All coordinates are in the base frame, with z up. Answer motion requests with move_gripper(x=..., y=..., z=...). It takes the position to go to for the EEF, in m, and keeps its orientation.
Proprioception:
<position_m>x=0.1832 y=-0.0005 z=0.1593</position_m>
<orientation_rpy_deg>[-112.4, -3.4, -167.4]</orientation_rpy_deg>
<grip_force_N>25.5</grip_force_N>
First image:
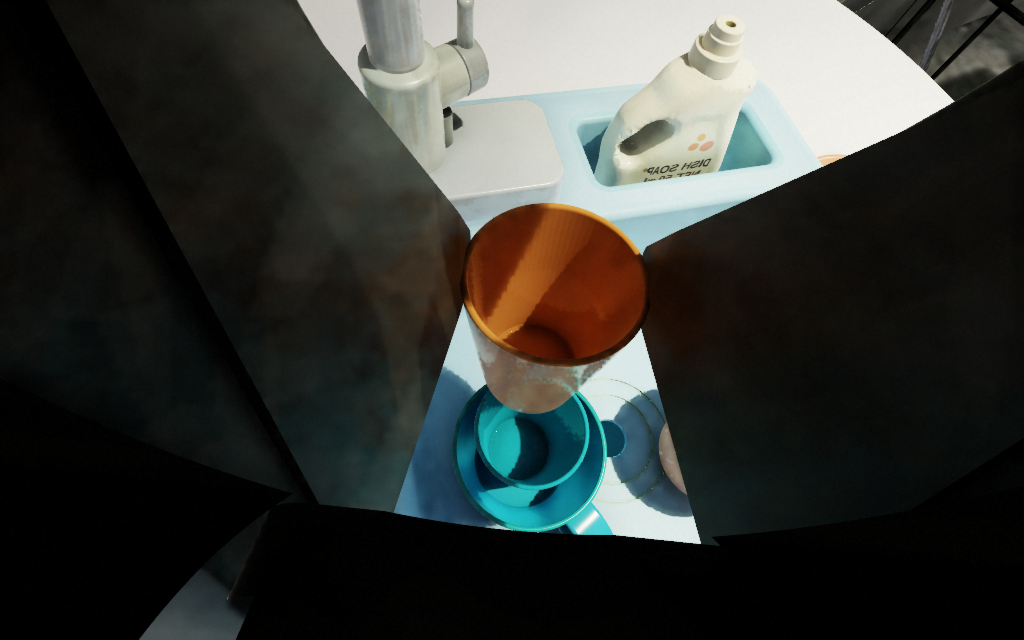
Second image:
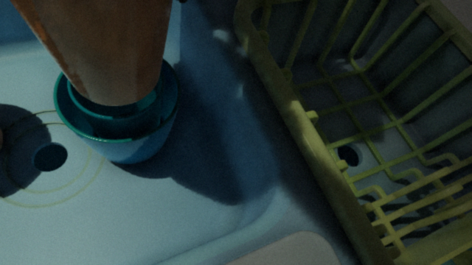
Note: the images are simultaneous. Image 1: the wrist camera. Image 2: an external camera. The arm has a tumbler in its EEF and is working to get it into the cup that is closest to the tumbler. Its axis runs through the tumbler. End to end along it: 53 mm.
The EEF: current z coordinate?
0.1593

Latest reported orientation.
[-112.4, -3.4, -167.4]
